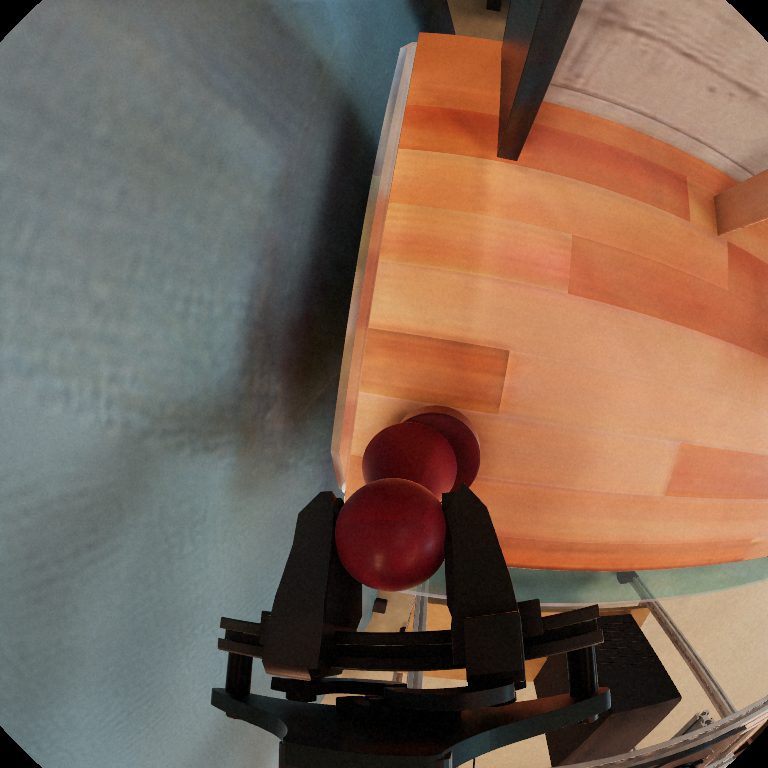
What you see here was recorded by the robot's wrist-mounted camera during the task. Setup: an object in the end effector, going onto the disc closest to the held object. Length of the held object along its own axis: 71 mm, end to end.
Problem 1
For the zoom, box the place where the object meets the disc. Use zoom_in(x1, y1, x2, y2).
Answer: zoom_in(280, 360, 540, 620)
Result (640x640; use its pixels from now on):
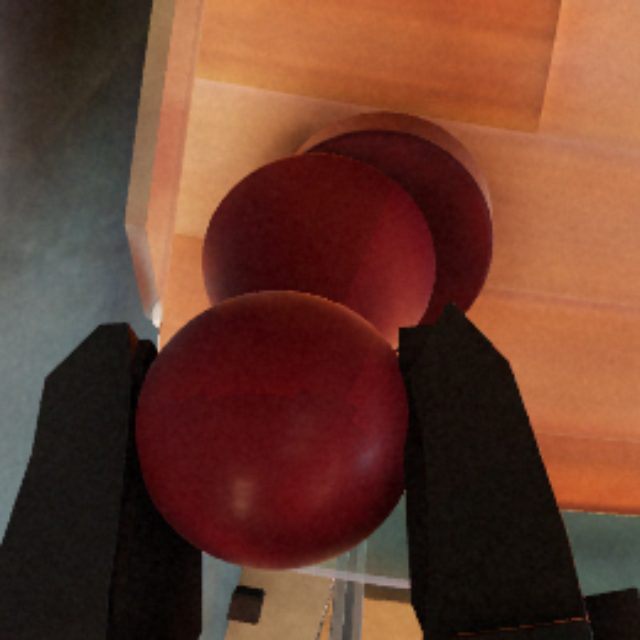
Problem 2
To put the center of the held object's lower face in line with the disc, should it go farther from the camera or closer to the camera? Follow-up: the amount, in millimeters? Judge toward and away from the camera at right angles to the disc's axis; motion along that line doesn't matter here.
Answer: closer, 3.7 mm
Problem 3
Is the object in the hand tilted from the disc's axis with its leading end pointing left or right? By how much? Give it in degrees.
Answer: right, 1°
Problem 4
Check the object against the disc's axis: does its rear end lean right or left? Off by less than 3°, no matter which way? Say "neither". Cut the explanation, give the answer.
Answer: neither
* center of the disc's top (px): (374,248)
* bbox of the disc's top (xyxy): [254, 130, 495, 357]
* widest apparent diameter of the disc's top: 241 px
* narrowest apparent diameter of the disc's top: 224 px
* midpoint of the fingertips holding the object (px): (284,350)
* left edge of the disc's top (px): (254,236)
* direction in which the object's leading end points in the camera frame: [0.15, -0.11, 0.98]
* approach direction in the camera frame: [0.13, -0.11, 0.99]
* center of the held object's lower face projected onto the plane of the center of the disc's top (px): (318,264)
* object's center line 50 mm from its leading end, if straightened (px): (288,409)
